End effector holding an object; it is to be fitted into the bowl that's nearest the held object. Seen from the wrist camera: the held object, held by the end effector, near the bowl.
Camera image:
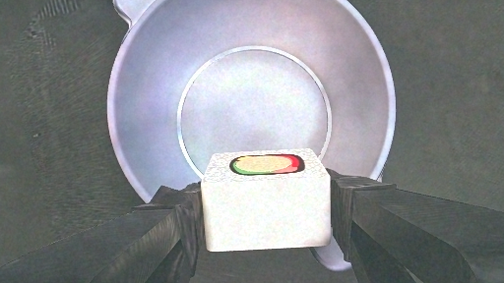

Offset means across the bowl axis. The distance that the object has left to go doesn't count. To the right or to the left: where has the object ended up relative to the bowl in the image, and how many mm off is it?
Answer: To the right, 5.1 mm

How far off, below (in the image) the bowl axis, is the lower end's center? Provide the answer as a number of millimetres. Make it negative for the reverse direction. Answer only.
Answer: 31.6

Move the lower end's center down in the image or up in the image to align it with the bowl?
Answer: Up

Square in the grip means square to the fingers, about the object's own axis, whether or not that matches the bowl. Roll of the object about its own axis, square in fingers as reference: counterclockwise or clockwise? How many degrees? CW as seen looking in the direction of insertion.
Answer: Clockwise, 1°

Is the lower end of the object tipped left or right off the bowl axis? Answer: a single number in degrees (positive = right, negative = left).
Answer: -1

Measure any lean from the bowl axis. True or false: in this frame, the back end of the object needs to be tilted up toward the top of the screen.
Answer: True

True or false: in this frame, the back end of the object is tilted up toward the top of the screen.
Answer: False

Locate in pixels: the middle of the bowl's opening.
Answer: (250, 100)

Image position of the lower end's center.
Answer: (263, 176)

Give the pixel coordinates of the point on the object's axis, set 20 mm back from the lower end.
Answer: (265, 195)

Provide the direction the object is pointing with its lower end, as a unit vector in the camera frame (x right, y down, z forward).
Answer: [0.00, -0.22, 0.98]

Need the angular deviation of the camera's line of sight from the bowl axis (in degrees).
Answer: 13°

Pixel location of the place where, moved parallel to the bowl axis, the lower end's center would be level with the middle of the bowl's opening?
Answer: (263, 177)

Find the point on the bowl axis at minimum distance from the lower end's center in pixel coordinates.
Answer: (250, 96)
